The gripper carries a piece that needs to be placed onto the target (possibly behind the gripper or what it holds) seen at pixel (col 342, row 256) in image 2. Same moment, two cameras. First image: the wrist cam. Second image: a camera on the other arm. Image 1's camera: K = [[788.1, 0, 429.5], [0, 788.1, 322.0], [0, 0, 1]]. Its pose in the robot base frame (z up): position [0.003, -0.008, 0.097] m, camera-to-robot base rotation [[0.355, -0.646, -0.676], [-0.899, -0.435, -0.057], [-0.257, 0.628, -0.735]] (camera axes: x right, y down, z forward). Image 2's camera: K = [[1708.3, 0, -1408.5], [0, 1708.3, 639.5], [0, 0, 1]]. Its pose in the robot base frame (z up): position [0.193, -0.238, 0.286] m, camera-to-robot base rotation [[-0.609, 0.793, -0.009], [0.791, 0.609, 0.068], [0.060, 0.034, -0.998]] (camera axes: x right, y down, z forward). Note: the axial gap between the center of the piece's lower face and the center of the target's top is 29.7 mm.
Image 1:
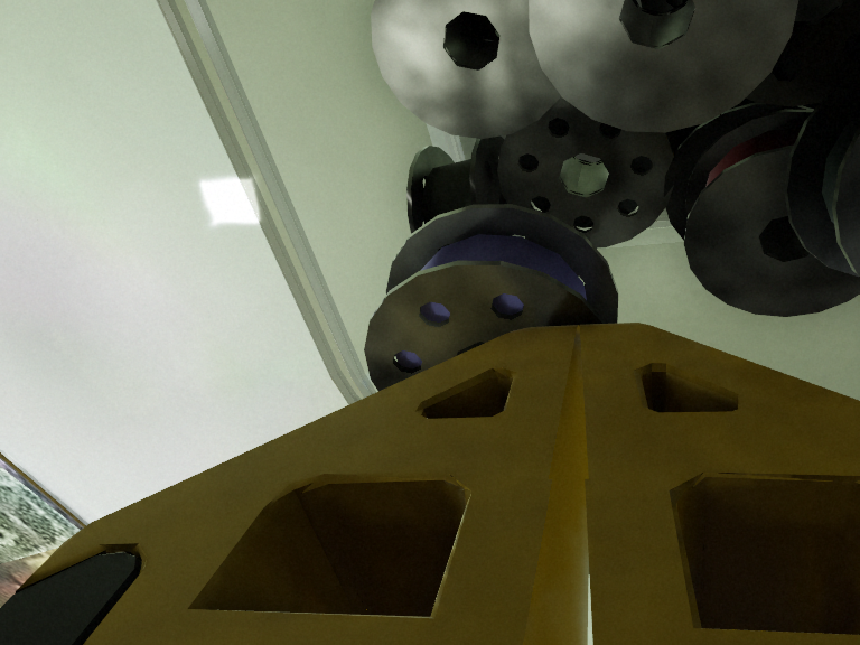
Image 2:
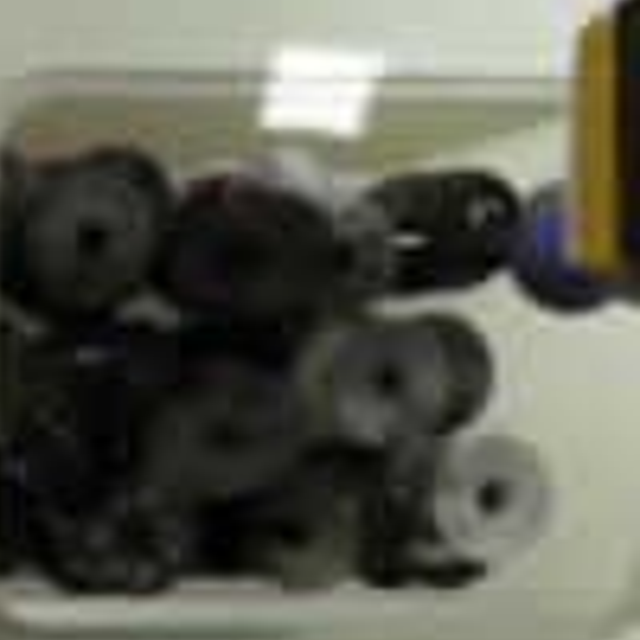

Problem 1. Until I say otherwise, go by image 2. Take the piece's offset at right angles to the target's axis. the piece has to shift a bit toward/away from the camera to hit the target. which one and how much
toward, 2.9 mm
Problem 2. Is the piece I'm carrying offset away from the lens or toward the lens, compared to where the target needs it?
It's offset away from the lens.
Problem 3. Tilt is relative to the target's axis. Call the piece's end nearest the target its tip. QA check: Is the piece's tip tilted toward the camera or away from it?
The tip is tilted 4° away from the camera.
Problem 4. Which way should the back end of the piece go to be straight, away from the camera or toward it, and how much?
Away from the camera, 4 degrees.
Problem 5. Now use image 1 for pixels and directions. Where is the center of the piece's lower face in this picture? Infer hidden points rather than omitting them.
(500, 303)
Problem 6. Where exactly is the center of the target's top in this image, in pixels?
(583, 176)
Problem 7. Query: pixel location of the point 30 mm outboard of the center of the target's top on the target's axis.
(546, 337)
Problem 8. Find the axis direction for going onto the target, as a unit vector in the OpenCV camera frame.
[0.26, -0.63, 0.73]
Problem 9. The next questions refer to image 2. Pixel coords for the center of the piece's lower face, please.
(573, 245)
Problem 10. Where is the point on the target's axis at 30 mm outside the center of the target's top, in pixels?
(555, 219)
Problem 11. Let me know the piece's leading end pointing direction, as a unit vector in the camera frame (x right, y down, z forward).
[0.02, -0.03, 1.00]
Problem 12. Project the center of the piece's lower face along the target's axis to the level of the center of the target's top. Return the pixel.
(361, 279)
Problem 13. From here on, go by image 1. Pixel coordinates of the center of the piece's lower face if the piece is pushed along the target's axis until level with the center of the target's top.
(548, 151)
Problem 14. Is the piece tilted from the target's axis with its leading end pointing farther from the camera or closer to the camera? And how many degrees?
farther, 1°
